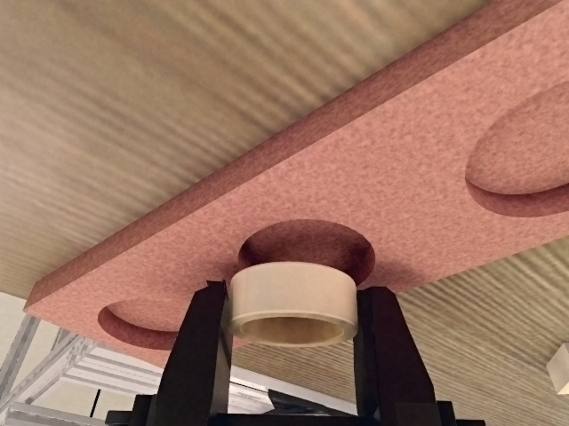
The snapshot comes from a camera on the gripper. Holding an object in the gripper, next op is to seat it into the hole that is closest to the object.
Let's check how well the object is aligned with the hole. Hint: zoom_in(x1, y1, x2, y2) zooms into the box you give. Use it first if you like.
zoom_in(170, 120, 470, 420)
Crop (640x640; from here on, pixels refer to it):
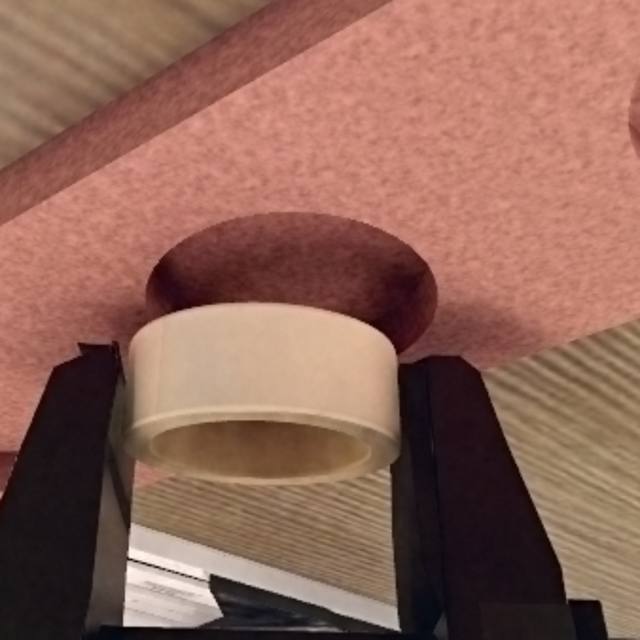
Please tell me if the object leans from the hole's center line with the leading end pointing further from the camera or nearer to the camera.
Nearer
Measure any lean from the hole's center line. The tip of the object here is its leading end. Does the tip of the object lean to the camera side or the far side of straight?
It leans to the camera side, by 11°.
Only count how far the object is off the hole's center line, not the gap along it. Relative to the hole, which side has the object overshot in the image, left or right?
Left
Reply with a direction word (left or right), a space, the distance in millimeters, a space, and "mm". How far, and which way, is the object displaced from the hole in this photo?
left 4 mm
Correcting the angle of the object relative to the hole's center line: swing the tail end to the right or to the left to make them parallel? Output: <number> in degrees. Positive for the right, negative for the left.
1
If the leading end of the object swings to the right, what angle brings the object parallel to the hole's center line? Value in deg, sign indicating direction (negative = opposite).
-1
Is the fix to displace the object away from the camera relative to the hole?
No
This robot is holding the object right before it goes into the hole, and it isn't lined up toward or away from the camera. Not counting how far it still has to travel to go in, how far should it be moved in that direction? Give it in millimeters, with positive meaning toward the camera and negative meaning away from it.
+4 mm
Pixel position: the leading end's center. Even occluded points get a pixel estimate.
(262, 354)
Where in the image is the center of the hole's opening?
(290, 307)
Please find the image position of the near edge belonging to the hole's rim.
(291, 211)
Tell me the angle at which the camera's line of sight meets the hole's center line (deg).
55
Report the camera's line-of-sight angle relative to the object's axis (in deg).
69
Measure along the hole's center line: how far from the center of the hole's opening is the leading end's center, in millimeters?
5 mm
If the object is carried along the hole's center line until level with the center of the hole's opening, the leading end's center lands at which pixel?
(262, 323)
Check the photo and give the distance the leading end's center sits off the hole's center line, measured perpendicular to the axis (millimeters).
6
